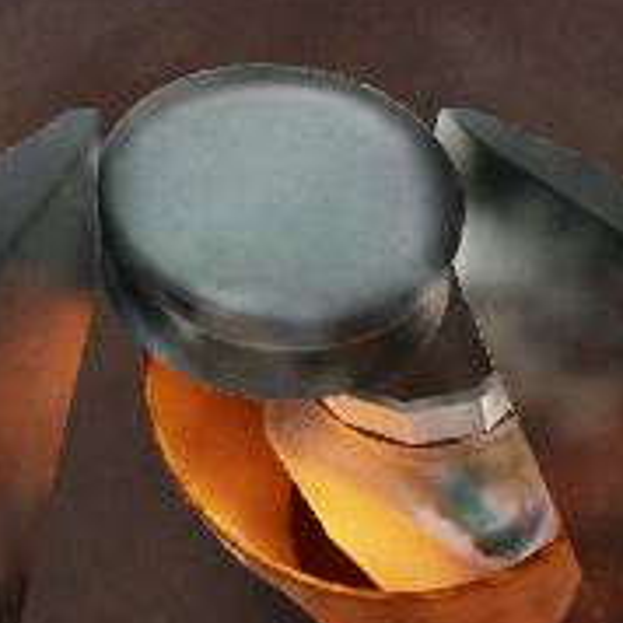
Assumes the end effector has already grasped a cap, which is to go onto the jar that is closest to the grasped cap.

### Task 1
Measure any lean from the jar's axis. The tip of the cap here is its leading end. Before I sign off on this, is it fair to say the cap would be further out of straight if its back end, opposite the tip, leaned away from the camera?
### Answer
Yes
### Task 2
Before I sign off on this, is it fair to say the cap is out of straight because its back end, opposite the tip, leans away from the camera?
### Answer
Yes
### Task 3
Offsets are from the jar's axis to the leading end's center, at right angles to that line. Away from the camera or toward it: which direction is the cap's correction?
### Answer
Away from the camera.
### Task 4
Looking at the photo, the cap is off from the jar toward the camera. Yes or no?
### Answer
Yes
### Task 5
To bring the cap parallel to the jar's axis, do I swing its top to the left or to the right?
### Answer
left
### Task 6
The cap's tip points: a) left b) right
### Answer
a
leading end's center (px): (271, 246)
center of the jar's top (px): (405, 281)
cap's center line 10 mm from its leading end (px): (277, 186)
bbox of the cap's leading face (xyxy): [98, 133, 448, 404]
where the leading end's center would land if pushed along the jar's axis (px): (299, 321)
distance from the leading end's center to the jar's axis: 15 mm
